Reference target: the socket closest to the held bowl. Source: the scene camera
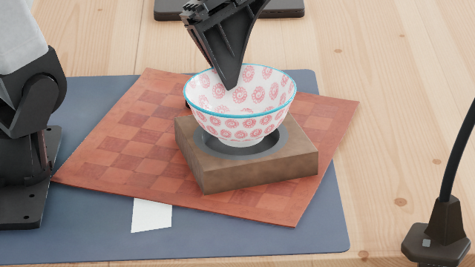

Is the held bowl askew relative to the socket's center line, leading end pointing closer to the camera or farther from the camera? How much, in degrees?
0°

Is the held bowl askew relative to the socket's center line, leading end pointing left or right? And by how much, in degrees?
0°
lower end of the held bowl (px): [241, 135]
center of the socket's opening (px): [240, 135]
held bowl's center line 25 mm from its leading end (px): [240, 115]
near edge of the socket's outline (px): [241, 155]
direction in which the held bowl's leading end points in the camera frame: [0.03, 0.87, 0.50]
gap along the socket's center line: 0 mm
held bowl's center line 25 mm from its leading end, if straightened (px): [240, 115]
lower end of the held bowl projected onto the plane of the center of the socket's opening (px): [241, 136]
